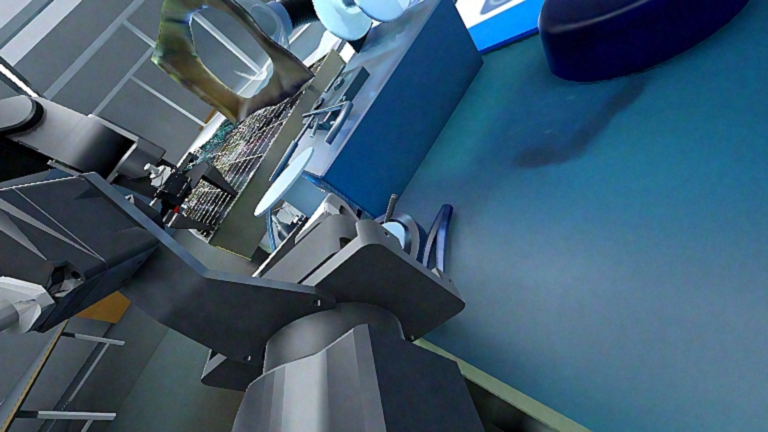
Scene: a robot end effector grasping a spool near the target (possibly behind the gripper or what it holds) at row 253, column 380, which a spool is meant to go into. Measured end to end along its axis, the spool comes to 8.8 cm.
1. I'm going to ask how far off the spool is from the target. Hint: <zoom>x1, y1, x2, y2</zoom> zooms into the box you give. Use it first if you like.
<zoom>230, 140, 490, 400</zoom>
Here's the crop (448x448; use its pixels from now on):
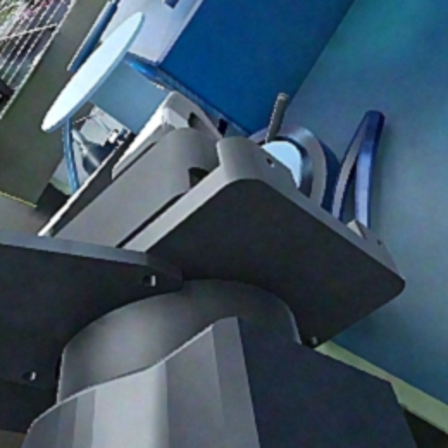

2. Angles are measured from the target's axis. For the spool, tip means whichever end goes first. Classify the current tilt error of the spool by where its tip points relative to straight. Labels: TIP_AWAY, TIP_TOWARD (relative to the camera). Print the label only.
TIP_TOWARD

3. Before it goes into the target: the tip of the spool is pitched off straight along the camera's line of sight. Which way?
Toward the lens

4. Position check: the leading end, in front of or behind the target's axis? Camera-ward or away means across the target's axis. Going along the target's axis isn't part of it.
In front

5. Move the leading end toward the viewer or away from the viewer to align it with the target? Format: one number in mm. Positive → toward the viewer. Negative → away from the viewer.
-5.8

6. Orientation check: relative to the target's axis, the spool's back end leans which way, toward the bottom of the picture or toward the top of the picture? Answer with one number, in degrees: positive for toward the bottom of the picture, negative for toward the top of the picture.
-5.1

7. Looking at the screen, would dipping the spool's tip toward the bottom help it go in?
No
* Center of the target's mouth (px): [258, 195]
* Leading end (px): [254, 193]
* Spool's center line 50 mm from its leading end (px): [171, 128]
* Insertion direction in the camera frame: [0.63, 0.48, 0.61]
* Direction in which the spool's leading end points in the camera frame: [0.67, 0.58, 0.46]
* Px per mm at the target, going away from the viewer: 1.4
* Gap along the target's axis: 7.6 mm
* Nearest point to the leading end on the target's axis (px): [248, 188]
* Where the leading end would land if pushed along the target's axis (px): [265, 199]
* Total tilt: 10.4°
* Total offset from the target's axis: 5.8 mm
